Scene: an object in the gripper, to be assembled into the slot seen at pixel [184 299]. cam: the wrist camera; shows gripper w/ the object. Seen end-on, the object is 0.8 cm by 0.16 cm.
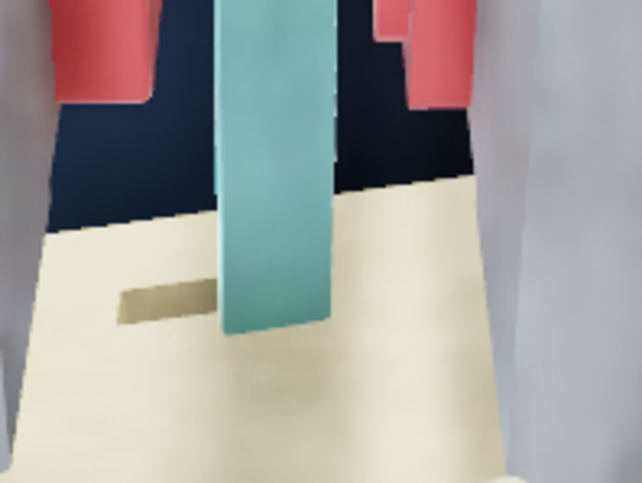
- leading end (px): (275, 321)
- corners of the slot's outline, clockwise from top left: (119, 290), (251, 272), (250, 307), (116, 326)
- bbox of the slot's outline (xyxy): [116, 272, 251, 326]
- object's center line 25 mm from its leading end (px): (275, 48)
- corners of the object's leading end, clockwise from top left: (218, 321), (327, 303), (331, 320), (222, 338)
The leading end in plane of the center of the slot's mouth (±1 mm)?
no
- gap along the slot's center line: 5 mm
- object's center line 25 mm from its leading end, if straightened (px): (223, 24)
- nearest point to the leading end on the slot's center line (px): (174, 246)
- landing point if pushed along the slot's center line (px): (285, 376)
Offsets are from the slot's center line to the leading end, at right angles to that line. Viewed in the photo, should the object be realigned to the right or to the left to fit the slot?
Left
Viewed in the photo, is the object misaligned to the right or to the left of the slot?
Right
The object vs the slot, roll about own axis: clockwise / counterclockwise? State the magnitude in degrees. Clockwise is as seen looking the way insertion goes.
counterclockwise, 10 degrees
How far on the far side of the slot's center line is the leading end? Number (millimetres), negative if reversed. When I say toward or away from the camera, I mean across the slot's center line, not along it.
-11
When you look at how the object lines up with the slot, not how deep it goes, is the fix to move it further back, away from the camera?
Yes
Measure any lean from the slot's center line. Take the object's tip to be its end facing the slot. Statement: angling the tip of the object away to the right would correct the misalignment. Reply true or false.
true
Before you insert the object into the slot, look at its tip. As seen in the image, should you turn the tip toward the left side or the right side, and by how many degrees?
The right side, 7 degrees
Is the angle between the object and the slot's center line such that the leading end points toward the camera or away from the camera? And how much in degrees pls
away, 8 degrees
